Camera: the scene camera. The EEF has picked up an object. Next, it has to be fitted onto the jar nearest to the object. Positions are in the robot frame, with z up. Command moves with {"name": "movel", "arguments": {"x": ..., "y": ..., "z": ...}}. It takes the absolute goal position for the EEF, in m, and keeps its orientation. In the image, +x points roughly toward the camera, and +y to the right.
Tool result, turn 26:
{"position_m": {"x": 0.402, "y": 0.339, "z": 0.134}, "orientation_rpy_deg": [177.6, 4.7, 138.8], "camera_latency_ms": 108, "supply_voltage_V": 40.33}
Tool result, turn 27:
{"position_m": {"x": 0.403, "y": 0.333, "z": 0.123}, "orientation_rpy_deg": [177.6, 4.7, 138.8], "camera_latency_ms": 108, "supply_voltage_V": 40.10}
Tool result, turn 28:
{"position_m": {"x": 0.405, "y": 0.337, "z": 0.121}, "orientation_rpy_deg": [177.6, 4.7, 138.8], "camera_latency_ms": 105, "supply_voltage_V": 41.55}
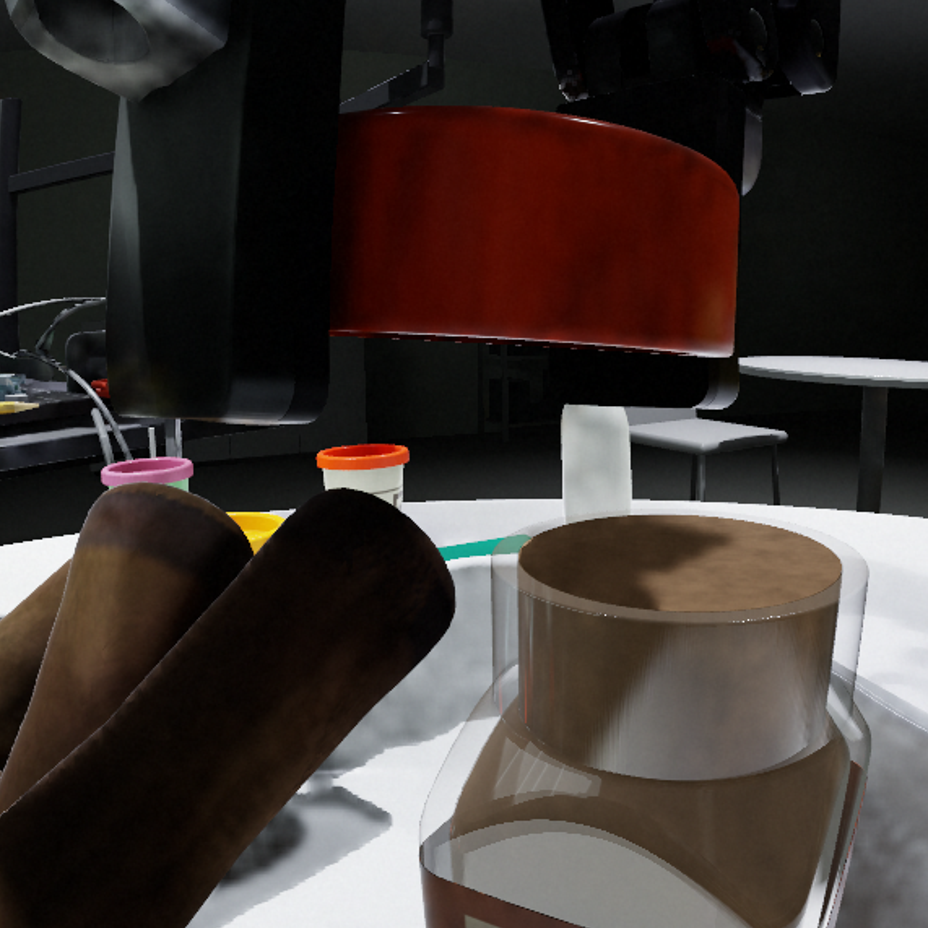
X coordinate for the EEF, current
0.405 m
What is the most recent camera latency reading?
105 ms
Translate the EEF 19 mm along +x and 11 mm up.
{"name": "movel", "arguments": {"x": 0.424, "y": 0.337, "z": 0.132}}
